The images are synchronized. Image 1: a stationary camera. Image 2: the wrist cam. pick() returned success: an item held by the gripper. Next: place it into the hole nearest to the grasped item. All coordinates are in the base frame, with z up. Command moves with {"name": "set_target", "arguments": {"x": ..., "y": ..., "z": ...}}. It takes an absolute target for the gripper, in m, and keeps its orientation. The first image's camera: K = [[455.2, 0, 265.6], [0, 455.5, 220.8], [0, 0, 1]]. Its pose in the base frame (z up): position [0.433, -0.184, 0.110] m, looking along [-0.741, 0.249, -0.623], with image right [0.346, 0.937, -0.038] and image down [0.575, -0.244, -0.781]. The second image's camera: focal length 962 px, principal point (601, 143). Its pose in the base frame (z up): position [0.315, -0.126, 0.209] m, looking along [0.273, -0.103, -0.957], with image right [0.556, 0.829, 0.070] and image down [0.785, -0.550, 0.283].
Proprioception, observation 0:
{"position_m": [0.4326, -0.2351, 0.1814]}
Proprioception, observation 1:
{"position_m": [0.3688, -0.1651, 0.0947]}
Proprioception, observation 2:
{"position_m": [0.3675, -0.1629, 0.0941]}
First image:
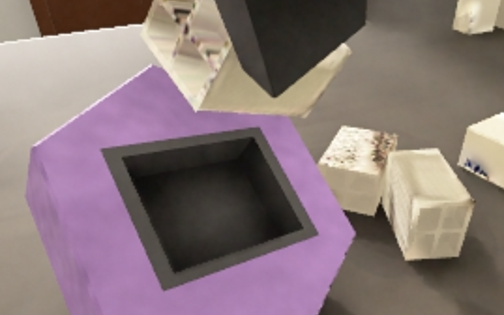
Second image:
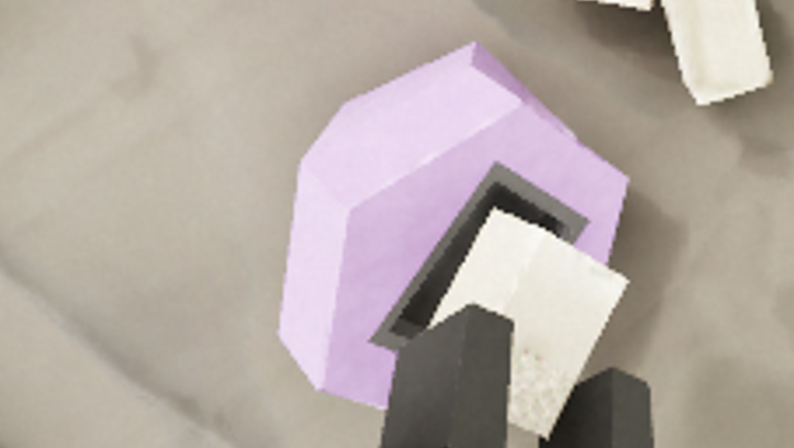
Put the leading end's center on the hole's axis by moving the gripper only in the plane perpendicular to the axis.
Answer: {"name": "set_target", "arguments": {"x": 0.3776, "y": -0.1613, "z": 0.0877}}
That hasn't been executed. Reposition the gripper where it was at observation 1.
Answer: {"name": "set_target", "arguments": {"x": 0.3688, "y": -0.1651, "z": 0.0947}}
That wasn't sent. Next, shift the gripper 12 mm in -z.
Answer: {"name": "set_target", "arguments": {"x": 0.3675, "y": -0.1629, "z": 0.0821}}
